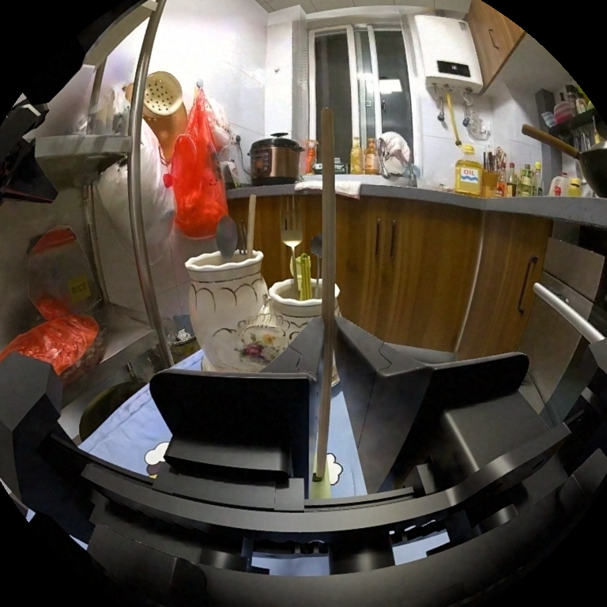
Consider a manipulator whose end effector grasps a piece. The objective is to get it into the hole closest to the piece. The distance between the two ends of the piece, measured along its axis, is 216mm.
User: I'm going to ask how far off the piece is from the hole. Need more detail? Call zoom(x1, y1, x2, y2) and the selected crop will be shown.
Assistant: zoom(280, 420, 380, 520)
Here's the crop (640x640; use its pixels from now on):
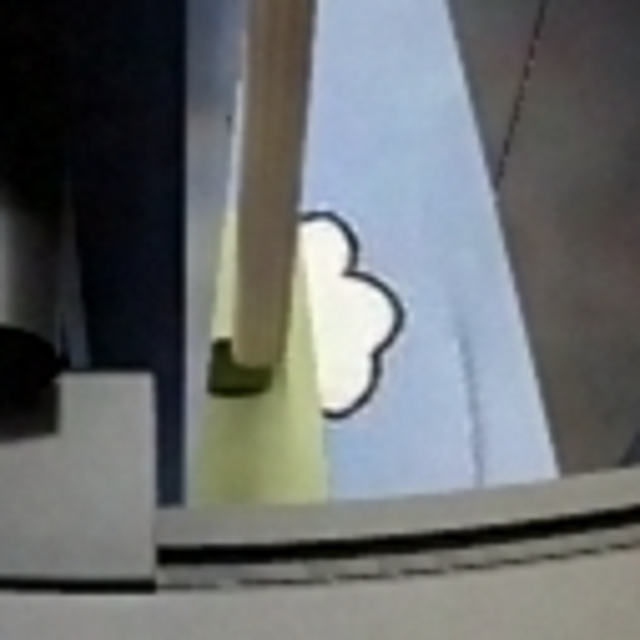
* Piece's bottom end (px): (259, 347)
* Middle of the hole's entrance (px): (236, 367)
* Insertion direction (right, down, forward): [0.02, 0.92, 0.39]
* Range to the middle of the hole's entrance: 19.5 cm
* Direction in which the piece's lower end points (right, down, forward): [0.01, 0.94, 0.33]
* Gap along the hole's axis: 2 mm
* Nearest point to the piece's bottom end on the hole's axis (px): (236, 360)
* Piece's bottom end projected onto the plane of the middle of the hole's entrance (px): (258, 354)
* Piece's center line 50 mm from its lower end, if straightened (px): (274, 117)
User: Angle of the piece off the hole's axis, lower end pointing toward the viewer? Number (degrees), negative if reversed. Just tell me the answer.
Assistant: +4
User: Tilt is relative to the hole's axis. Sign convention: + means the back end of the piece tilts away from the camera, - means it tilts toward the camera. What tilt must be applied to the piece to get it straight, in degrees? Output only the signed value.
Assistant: -4
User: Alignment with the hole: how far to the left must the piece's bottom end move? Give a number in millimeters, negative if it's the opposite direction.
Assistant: +2
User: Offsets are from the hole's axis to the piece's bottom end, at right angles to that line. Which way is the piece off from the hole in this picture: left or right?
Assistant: right
